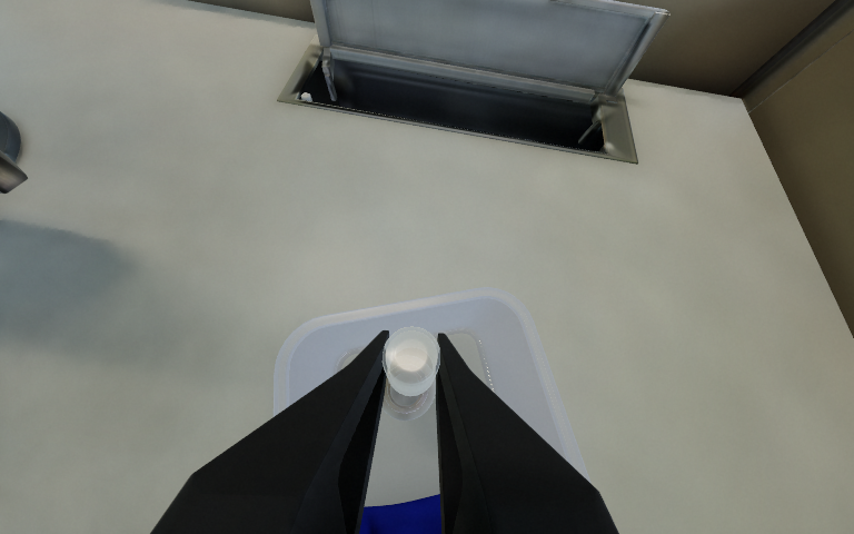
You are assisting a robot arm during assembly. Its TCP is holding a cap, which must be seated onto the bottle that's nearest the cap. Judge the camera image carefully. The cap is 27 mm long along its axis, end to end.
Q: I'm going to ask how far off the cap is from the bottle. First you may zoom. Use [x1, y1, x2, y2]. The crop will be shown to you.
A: [350, 300, 470, 420]
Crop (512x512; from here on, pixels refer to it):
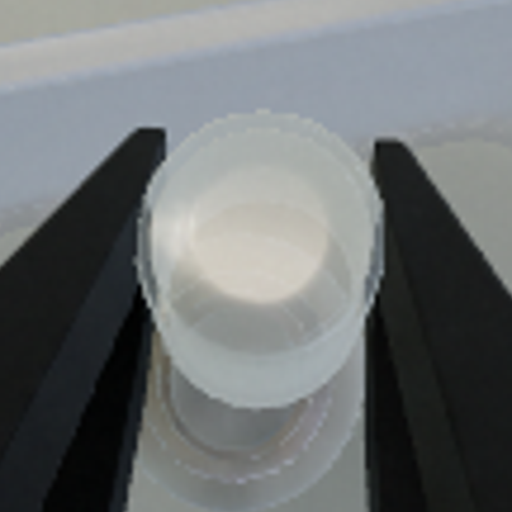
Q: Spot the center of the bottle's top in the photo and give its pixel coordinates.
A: x=235, y=377
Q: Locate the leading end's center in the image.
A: x=261, y=295
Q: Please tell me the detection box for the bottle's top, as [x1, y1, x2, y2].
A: [169, 307, 300, 450]
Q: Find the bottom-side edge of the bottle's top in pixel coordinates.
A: x=233, y=452
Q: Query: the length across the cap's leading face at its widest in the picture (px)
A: 219
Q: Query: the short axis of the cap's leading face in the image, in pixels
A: 206
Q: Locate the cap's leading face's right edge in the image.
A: x=364, y=295
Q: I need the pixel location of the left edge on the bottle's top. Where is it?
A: x=168, y=377
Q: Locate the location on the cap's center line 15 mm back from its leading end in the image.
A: x=261, y=261
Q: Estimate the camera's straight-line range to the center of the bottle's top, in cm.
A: 12.9 cm
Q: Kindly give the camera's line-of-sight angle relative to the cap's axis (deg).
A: 11
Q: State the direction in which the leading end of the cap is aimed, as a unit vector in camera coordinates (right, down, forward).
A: [-0.05, 0.54, 0.84]
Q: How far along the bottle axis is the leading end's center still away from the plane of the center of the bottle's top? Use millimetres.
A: Can't tell exactly when looking along the axis: about 0 to 11 mm. A side view would help.
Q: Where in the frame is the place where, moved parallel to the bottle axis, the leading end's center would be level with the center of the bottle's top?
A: x=260, y=295
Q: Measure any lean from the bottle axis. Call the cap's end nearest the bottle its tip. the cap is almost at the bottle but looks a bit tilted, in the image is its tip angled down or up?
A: its tip is angled down.
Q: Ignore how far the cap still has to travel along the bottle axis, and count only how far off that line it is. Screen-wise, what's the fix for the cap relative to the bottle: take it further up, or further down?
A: Take it further down on the screen.
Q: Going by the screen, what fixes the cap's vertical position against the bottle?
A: Bring it lower
